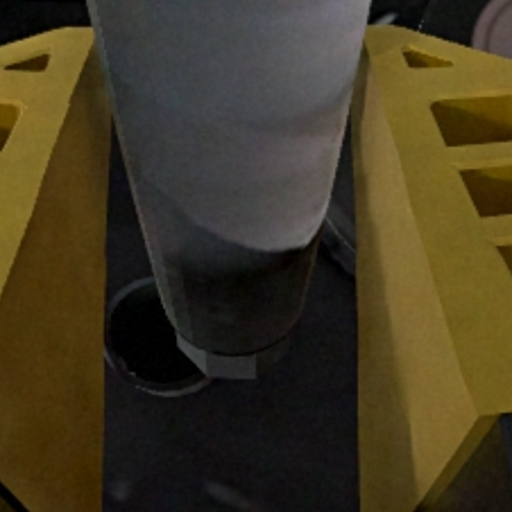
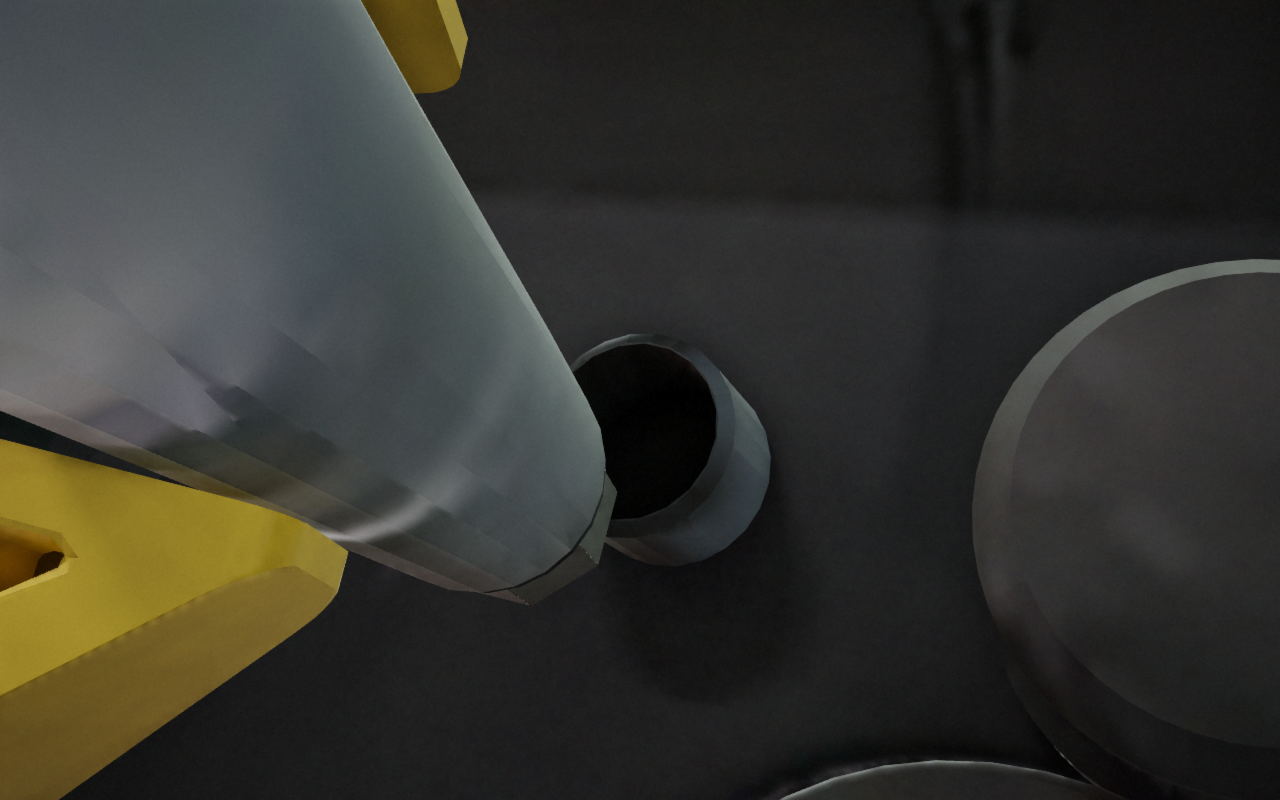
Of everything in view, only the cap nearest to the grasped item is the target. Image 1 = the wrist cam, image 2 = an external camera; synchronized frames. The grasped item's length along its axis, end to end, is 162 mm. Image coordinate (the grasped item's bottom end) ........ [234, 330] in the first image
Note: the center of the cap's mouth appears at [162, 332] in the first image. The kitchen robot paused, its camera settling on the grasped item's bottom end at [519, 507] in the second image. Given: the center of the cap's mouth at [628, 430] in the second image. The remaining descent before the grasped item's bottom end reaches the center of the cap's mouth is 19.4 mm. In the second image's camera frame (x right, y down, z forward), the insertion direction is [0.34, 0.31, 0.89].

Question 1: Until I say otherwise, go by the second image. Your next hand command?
Swing the grasped item's tail end 13° left and 3° toward the top of the picture, pivoting on its leading end. Move the grasped item 5.1 mm right and 14.0 mm toward the top of the picture. Then guide it straight in.
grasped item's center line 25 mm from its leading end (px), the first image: [233, 275]
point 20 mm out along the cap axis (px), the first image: [152, 318]
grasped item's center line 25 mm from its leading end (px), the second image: [465, 451]
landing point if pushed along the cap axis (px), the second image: [588, 546]
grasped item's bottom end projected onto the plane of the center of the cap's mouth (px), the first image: [235, 343]

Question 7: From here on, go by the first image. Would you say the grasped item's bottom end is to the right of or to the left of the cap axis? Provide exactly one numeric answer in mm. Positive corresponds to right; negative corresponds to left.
14.7
